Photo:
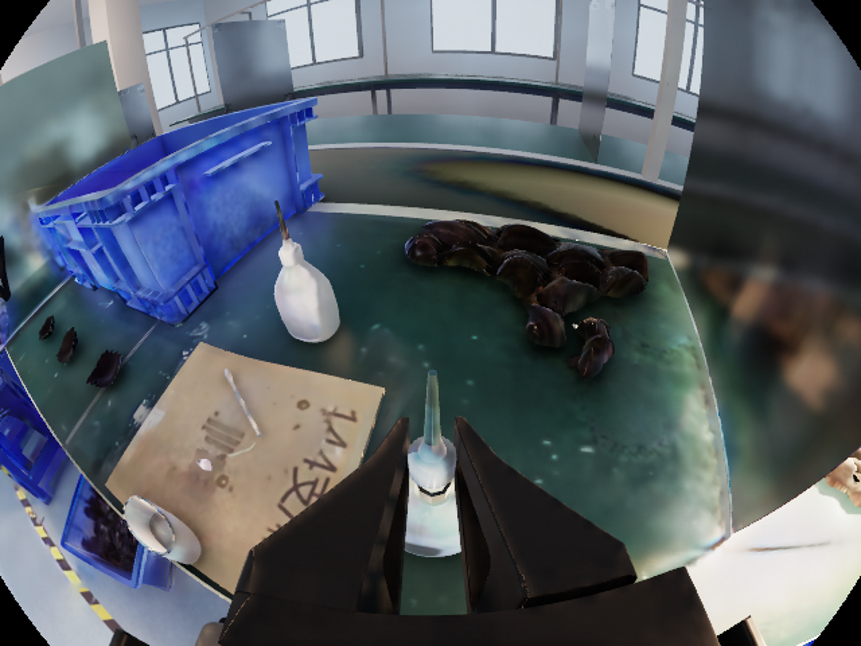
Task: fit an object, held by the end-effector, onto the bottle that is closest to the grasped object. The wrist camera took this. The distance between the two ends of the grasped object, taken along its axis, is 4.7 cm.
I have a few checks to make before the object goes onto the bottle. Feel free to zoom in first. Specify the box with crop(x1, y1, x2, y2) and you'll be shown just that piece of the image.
crop(350, 350, 500, 500)
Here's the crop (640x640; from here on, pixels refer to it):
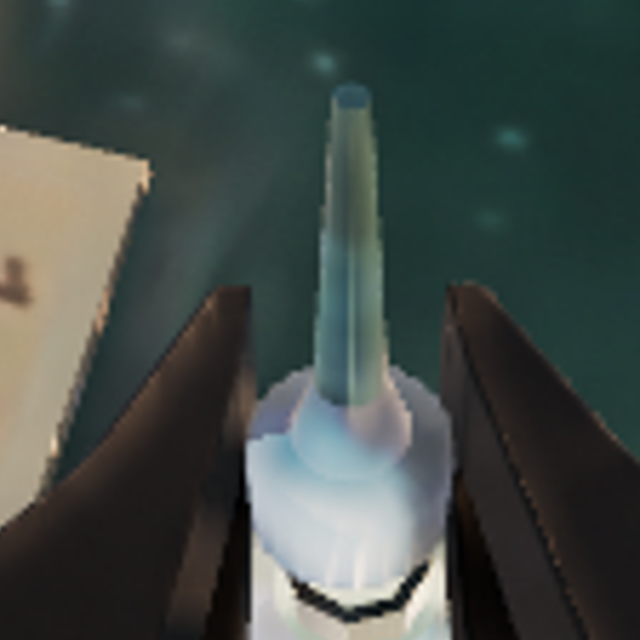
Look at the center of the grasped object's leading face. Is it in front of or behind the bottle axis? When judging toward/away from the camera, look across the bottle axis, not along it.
Behind
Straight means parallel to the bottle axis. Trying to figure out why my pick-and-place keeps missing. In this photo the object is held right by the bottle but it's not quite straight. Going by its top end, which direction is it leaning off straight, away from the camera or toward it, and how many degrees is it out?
Away from the camera, 8°
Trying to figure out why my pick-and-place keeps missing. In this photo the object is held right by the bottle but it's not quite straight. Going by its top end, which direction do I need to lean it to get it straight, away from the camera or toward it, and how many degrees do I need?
Toward the camera, 8°
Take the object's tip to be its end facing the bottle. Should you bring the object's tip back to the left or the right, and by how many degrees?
The right, 2°
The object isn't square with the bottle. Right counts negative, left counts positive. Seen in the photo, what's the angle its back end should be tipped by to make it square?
2°
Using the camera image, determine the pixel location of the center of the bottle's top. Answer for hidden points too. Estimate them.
[356, 554]
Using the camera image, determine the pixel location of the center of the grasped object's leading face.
[349, 504]
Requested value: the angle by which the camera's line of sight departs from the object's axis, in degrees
30
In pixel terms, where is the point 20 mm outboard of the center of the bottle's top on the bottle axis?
[351, 458]
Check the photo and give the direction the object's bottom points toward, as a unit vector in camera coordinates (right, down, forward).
[0.00, 0.81, 0.59]
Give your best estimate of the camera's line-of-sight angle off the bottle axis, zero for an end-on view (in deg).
20
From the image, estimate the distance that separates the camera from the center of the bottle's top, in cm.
12.2 cm
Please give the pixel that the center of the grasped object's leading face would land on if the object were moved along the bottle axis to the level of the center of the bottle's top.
[350, 518]
